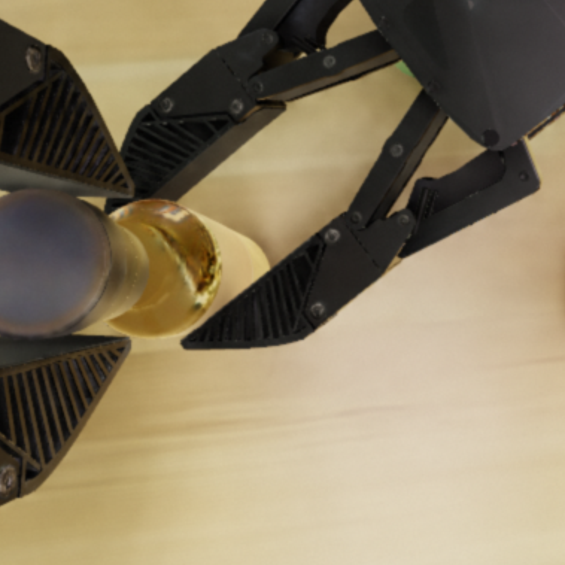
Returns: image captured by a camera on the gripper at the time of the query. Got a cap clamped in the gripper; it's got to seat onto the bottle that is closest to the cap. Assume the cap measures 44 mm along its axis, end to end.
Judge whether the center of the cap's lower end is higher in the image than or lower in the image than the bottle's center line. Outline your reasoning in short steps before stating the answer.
Leading end at (99, 271), bottle at (123, 264)
Gap along the axis ≈ 12.5 mm
Pushed straight on, it lands at (114, 273)
Its miss has a component of 9.7 px down in the image
Scale that way ≈ 3.53 px/mm
Offset = 9.7 / 3.53 = 2.7 mm
Final answer: lower
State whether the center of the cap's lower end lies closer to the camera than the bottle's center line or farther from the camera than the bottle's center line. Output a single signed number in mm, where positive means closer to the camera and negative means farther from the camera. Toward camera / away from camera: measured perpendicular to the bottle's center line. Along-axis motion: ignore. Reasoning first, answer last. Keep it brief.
Leading end at (99, 271), bottle at (123, 264)
Gap along the axis ≈ 12.5 mm
Pushed straight on, it lands at (114, 273)
Its miss has a component of 6.5 px farther from the camera
Scale that way ≈ 3.54 px/mm
Offset = 6.5 / 3.54 = 1.8 mm
Final answer: -1.8
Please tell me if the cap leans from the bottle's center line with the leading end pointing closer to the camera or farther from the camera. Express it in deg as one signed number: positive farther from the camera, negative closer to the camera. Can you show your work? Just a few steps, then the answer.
If it were straight, the cap would be seen about 19° from end-on
It's seen about 17° from end-on
Its back end leans 19 - 17 = 2° closer to the camera, so its leading end points farther from the camera
Final answer: 2
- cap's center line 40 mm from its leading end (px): (41, 266)
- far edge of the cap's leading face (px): (49, 264)
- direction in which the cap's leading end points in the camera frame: [-0.08, 0.13, 0.99]
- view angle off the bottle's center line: 18°
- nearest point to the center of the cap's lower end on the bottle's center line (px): (108, 262)
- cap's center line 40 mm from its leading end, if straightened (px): (37, 264)
